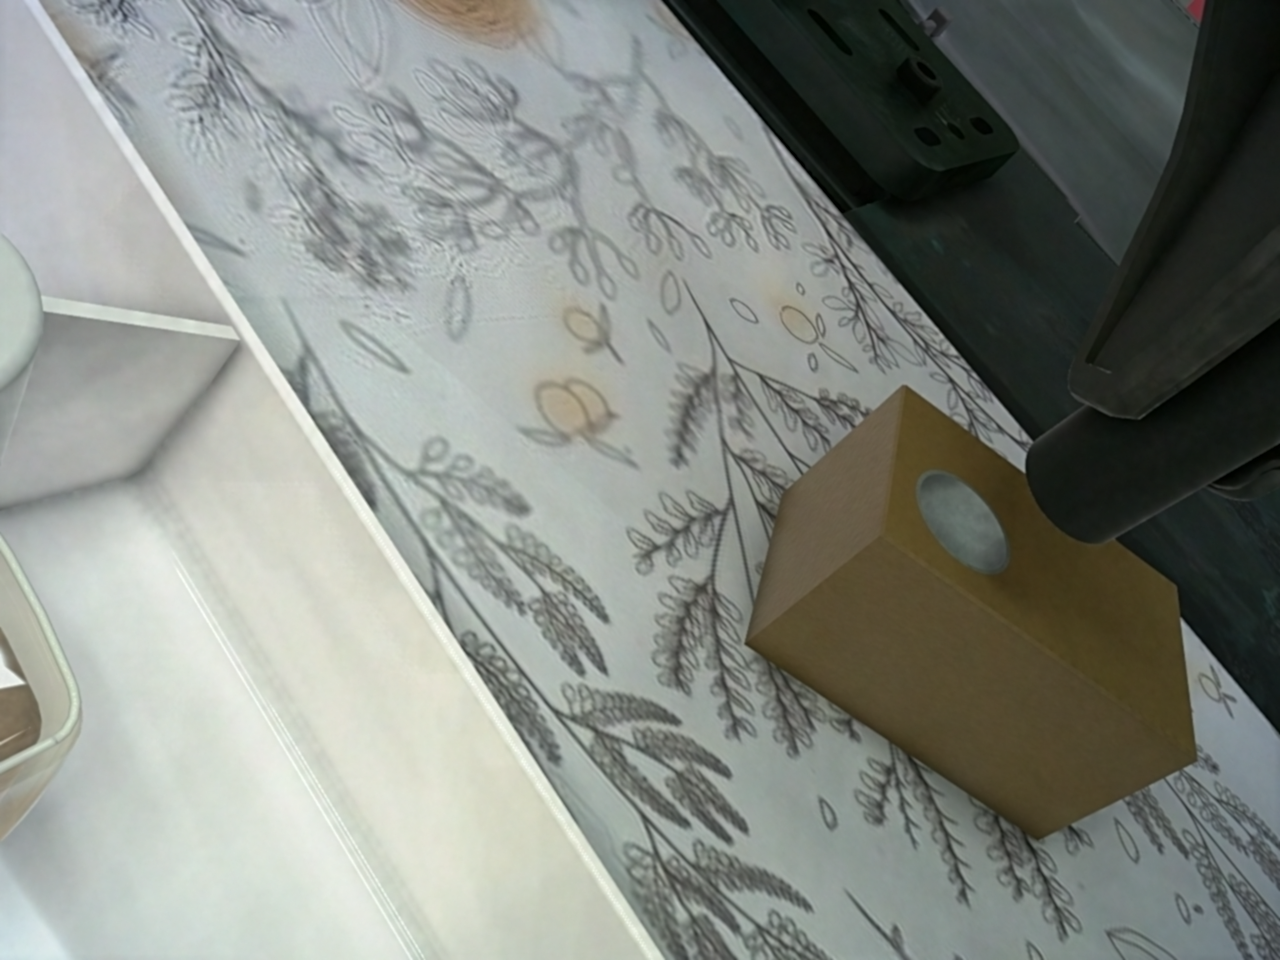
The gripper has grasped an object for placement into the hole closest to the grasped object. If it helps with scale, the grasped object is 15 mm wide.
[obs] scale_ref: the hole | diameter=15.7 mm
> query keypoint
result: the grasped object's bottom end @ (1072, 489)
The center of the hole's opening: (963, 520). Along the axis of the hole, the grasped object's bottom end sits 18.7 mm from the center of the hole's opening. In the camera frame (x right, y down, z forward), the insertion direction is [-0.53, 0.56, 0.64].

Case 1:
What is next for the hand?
Swing the object's tail end 3 deg up in the image and 12 deg away from the camera, pivoting on its leading end. Move the object 5 mm up in the image and 7 mm away from the camera. Then guide it straight in.
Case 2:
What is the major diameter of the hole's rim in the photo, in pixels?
116 px
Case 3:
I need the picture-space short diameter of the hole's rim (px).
57 px
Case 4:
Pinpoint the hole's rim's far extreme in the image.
(986, 504)
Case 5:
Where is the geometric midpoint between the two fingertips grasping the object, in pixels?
(1205, 463)
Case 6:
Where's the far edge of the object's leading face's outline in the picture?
(1102, 467)
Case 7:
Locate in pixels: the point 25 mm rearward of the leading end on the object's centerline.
(1237, 384)
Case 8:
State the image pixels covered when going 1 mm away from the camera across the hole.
3.7
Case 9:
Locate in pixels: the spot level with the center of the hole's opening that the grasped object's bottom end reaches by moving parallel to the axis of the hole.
(965, 567)
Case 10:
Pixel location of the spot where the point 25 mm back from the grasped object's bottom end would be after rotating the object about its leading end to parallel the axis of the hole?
(1246, 363)
